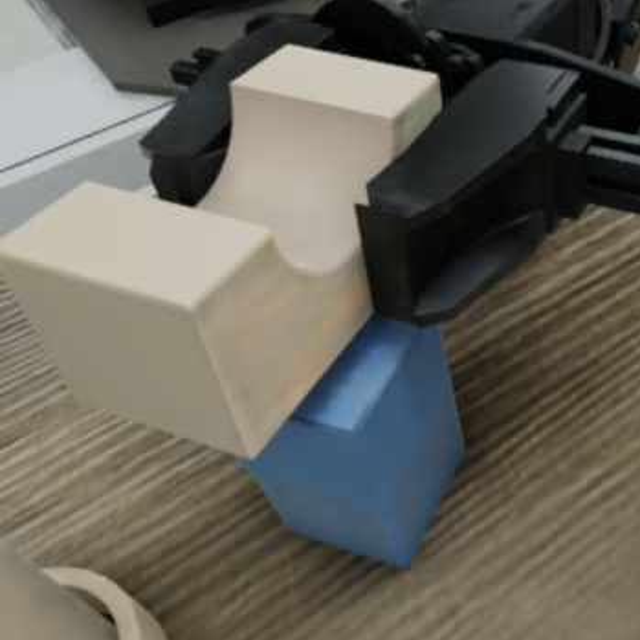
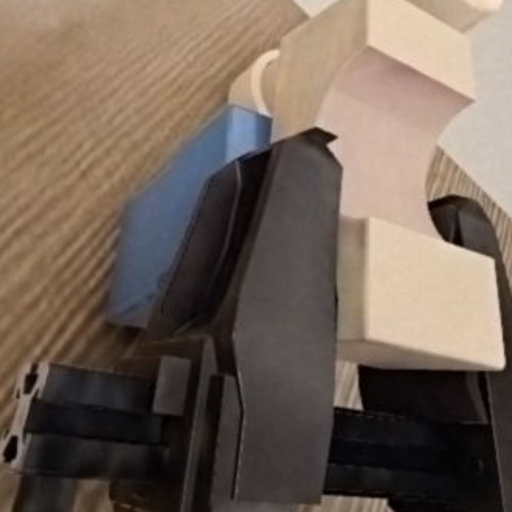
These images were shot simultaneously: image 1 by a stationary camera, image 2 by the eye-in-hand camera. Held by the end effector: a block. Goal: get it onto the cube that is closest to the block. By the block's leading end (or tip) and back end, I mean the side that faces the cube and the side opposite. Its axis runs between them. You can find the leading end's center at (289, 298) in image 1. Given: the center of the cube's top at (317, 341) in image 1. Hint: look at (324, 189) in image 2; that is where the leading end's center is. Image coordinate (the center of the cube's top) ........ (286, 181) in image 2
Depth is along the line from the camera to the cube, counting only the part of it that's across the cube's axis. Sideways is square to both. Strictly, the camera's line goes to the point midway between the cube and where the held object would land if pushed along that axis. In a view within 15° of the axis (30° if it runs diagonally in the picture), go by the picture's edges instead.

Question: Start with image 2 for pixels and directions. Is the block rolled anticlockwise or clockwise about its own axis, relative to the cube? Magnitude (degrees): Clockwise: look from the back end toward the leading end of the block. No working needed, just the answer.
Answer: clockwise, 1°
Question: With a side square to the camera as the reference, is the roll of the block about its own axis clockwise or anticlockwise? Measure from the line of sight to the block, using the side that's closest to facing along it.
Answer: clockwise
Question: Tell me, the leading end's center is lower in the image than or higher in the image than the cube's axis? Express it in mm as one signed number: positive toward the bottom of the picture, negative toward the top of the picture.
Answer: +5
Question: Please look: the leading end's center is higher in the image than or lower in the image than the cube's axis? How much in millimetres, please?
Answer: lower, 5 mm
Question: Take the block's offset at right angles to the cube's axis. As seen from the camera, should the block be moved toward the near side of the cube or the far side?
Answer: near
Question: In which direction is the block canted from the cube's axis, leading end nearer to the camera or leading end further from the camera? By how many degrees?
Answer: further, 4°
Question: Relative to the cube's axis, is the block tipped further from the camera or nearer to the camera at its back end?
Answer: nearer
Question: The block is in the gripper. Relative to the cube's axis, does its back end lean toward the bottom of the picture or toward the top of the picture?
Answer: down
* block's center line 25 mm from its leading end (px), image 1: (252, 168)
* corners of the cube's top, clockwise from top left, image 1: (286, 257), (438, 298), (355, 440), (186, 388)
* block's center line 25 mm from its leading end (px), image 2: (416, 156)
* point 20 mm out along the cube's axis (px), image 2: (348, 140)
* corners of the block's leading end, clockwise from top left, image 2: (280, 38), (376, 84), (377, 369), (248, 344)
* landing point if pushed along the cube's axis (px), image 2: (307, 200)
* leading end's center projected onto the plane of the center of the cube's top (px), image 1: (299, 321)
